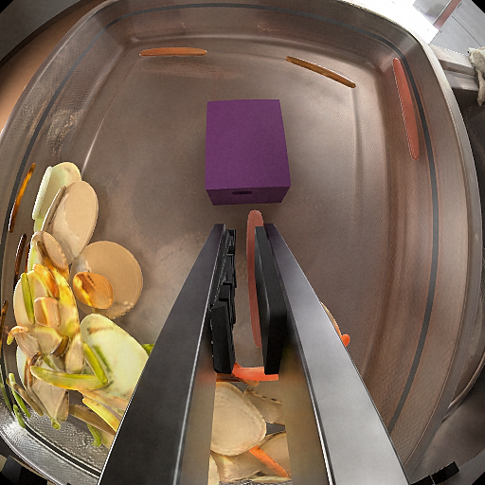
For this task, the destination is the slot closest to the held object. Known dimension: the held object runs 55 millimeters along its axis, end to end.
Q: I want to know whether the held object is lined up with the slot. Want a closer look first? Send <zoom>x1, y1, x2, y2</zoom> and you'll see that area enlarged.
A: <zoom>200, 150, 300, 250</zoom>
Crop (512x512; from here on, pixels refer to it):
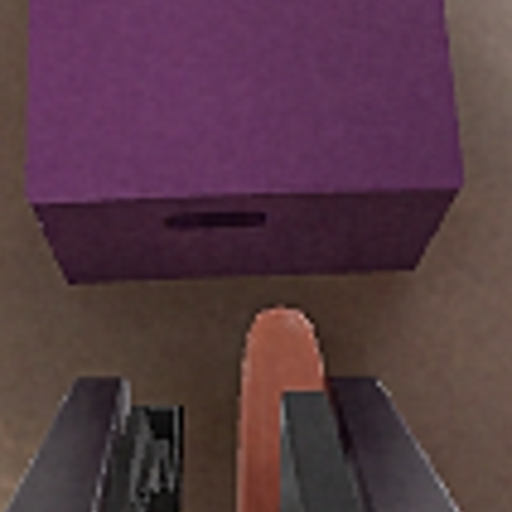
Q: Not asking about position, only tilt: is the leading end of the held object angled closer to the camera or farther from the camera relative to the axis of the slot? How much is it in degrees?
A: 1° closer
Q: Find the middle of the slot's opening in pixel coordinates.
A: (216, 220)
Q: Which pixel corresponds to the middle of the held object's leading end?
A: (279, 308)
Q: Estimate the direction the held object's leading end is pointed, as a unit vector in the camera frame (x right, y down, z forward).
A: [-0.05, -0.99, 0.09]
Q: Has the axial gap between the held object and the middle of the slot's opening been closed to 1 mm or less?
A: no
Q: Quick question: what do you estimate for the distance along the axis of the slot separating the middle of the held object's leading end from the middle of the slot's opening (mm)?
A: 7.9
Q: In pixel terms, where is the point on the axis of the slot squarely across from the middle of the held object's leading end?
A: (220, 315)
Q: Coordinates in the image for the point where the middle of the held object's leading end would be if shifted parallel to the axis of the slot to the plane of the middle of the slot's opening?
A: (274, 212)
